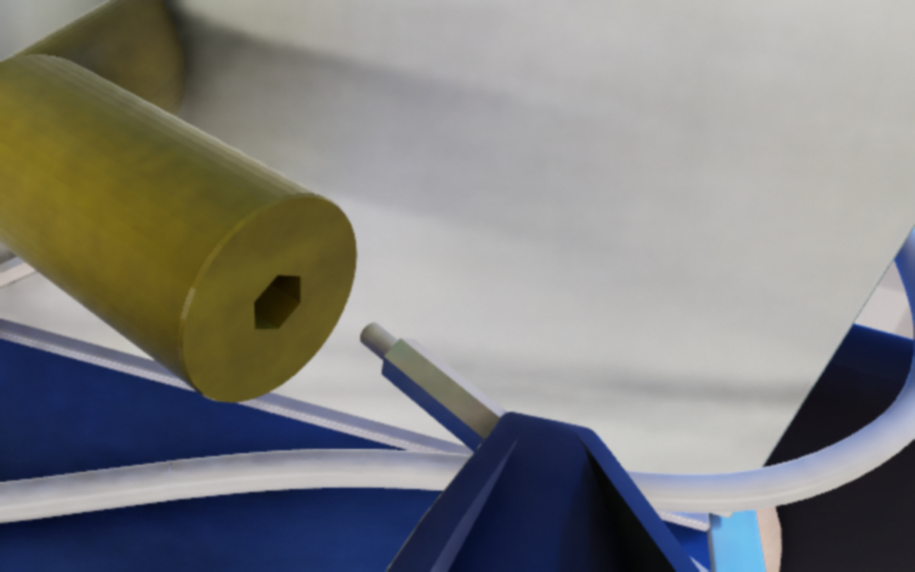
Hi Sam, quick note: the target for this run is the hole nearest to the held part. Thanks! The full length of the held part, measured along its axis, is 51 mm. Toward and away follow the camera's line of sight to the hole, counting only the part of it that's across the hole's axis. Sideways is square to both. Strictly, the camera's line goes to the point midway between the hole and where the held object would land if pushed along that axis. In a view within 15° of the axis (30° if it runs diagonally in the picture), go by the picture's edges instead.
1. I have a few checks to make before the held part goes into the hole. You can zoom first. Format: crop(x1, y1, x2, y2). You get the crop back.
crop(170, 120, 610, 560)
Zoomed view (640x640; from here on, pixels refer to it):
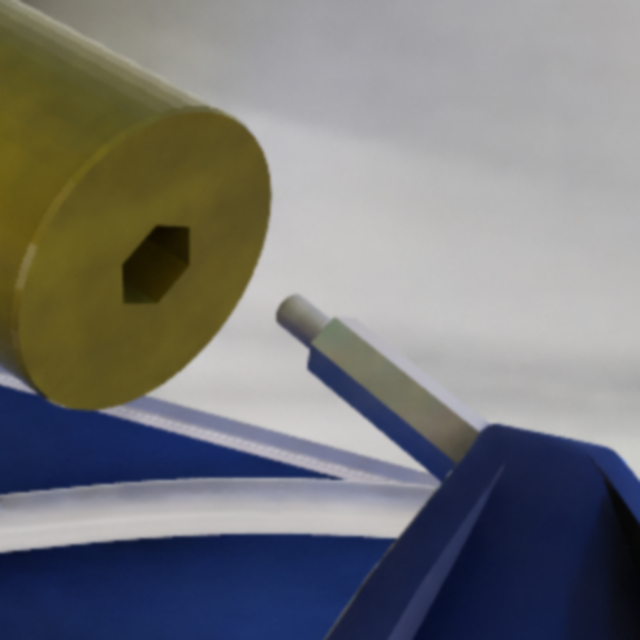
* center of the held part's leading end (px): x=287, y=307
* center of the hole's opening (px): x=157, y=265
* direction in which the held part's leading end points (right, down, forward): [-0.72, -0.52, 0.46]
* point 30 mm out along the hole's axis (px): x=429, y=438
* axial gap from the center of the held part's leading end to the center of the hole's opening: 14 mm
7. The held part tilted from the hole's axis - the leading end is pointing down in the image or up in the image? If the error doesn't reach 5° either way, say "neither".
up
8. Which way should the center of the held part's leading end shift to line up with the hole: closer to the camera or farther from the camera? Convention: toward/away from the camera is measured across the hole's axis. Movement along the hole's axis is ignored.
farther
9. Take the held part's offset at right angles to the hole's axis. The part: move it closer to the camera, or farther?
Farther
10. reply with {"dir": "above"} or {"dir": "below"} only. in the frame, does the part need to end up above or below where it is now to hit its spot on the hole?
{"dir": "below"}
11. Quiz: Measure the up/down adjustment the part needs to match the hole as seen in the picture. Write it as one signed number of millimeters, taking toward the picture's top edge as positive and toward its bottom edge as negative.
-3 mm
